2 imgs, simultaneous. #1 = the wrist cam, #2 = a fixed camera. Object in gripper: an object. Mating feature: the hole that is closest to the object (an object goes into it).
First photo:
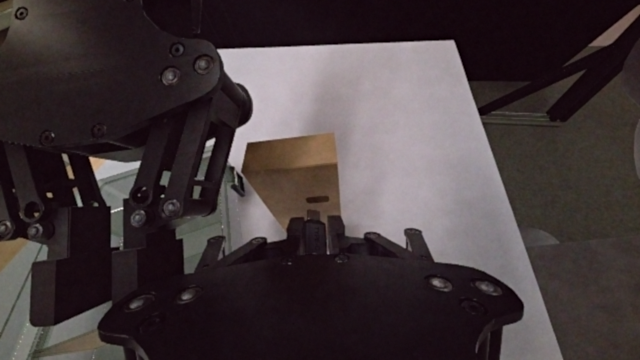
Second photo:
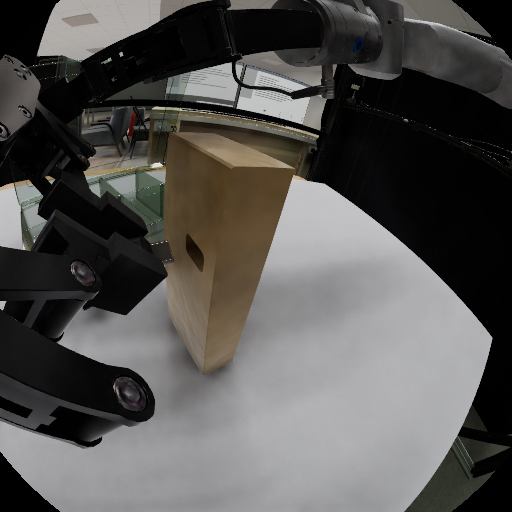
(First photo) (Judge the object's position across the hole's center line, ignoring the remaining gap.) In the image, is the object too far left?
Yes

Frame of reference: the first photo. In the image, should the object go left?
No

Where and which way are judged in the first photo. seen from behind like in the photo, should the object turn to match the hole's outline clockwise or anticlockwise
anticlockwise

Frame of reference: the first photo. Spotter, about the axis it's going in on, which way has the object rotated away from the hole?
Clockwise
